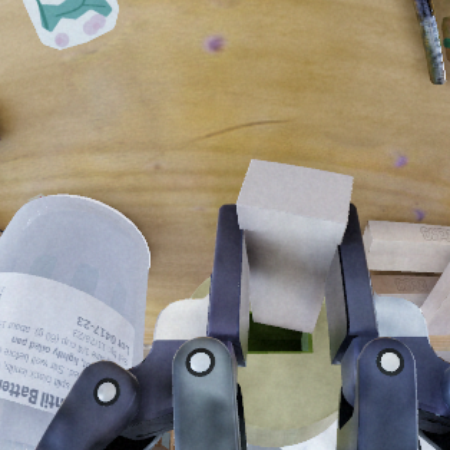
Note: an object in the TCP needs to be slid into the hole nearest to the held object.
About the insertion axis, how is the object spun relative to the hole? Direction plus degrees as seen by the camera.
CW 13°
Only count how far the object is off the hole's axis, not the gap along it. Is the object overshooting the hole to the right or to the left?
right
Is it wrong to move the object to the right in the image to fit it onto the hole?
Yes
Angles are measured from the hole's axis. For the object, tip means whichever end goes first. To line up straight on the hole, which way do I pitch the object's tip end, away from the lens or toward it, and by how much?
Toward the lens, 11°
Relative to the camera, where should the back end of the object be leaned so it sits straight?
Away from the camera
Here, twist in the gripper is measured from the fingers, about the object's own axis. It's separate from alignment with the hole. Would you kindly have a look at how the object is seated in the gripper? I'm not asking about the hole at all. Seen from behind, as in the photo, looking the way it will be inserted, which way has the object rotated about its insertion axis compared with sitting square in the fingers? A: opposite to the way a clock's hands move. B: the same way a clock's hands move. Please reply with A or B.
B
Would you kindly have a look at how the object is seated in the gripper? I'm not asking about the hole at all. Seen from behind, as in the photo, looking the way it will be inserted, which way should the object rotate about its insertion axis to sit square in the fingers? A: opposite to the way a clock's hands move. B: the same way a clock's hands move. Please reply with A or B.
A
